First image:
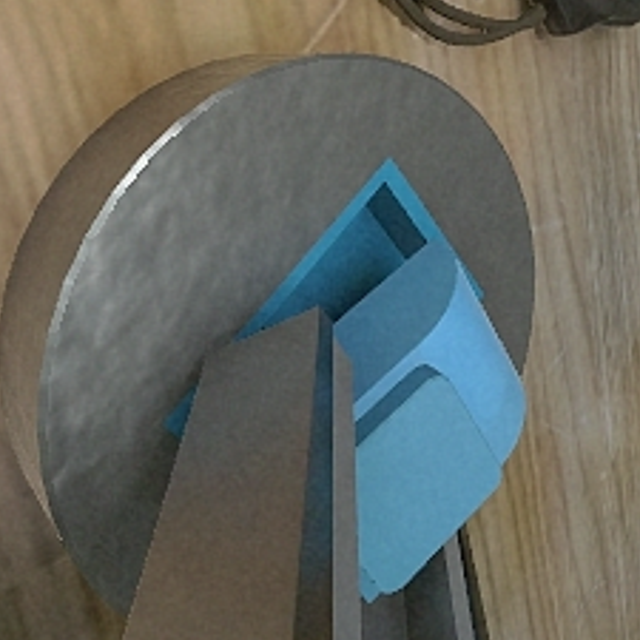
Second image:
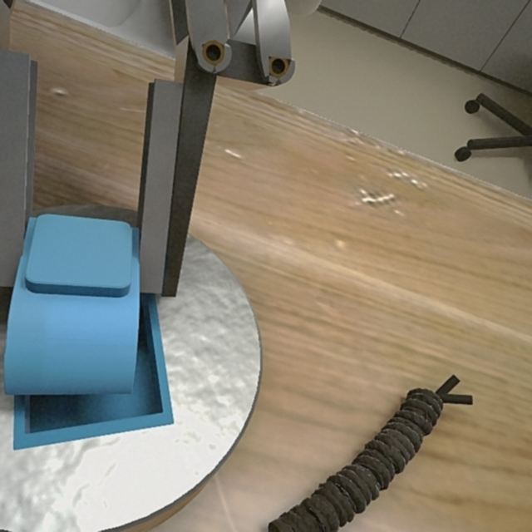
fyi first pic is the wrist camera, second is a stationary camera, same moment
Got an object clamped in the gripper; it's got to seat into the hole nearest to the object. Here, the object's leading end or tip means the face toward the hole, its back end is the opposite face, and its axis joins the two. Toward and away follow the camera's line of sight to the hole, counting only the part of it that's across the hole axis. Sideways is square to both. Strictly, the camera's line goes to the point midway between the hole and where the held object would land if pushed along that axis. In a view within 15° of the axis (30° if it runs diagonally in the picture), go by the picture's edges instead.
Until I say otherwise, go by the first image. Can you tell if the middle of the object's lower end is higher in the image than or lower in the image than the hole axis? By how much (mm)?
Lower, 2.9 mm

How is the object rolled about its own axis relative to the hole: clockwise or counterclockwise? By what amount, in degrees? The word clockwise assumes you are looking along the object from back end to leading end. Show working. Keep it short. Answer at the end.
Across its leading end, its midline runs from [273, 476] to [467, 297]
Matched to the hole, that would run from [282, 485] to [461, 287]
So it's rolled about 7° clockwise
So: Clockwise, 7°

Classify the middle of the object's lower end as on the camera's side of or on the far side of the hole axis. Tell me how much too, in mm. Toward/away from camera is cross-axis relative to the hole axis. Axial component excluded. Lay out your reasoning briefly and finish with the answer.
The first image: leading end at [375, 382], hole at [348, 349]
The second image: leading end at [77, 323], hole at [91, 338]
Let g be the gap along the axis, d the offset away from the first image's camera, and s the offset downward in the first image
s ≈ 2.9 mm
In the first image it looks 7.0 mm out along the axis: 0.68 g + 0.73 d - 0.01 s = 7.0
In the second image it looks -3.8 mm across the axis (right is positive): -0.95 d - 0.3 s = -3.8
Solving: g = 7.0 mm, d = 3.1 mm
So: Far side, 3.1 mm

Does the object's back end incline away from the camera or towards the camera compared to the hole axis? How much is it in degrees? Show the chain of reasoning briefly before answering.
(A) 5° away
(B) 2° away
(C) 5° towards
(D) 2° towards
If it were straight, the object would be seen about 46° from end-on
It's seen about 41° from end-on
Its back end leans 46 - 41 = 5° towards the camera, so its leading end points away from the camera
So: C

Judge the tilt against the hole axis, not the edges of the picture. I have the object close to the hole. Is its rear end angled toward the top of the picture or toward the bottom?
Bottom

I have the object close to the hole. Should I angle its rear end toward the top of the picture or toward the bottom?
Top
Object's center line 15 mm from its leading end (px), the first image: [422, 422]
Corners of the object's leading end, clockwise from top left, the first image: [225, 416], [434, 236], [498, 354], [316, 529]
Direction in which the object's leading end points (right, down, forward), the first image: [-0.48, -0.16, 0.86]
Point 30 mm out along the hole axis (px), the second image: [91, 287]
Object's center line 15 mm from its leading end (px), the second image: [79, 290]
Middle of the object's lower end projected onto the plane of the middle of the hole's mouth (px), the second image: [78, 334]
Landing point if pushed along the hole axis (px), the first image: [352, 368]
